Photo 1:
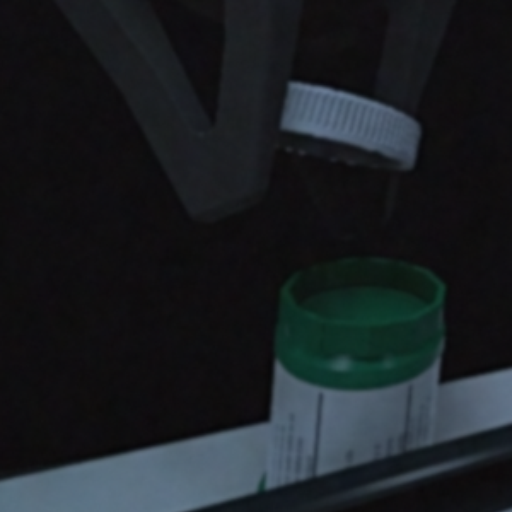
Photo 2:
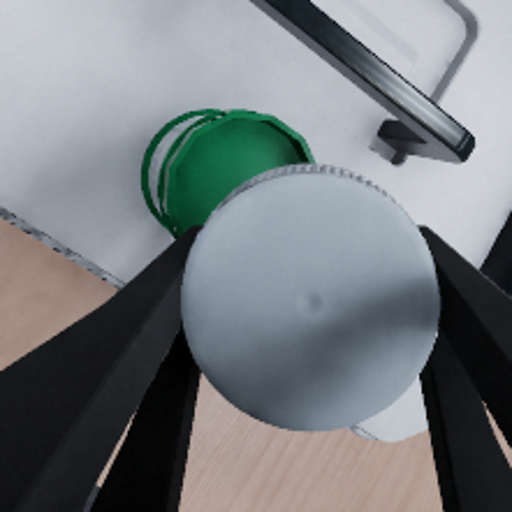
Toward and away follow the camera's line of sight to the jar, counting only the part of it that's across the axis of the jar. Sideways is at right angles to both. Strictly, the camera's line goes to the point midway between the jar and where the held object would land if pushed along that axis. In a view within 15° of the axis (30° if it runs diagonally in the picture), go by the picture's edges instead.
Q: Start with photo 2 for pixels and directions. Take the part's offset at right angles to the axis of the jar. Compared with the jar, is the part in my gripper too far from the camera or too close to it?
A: It's too far from the camera.
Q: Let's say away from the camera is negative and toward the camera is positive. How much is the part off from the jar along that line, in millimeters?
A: -10 mm
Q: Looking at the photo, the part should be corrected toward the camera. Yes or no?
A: Yes
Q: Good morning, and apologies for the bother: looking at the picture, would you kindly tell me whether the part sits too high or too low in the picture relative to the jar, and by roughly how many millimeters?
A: Too low, by 9 mm
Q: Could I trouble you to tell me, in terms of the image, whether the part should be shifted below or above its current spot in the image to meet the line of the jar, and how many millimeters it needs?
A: Above, 9 mm
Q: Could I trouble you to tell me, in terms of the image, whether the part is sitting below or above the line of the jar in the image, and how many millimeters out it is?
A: Below, 9 mm
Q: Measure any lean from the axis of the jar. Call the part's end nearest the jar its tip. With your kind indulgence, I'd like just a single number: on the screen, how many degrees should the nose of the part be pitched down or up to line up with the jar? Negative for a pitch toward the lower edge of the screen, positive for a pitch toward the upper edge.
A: -14°
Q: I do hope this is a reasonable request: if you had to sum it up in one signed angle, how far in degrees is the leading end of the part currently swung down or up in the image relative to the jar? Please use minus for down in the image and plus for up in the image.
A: +14°
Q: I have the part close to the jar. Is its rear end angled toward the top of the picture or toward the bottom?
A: Bottom
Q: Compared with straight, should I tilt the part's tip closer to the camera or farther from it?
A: Closer to the camera.
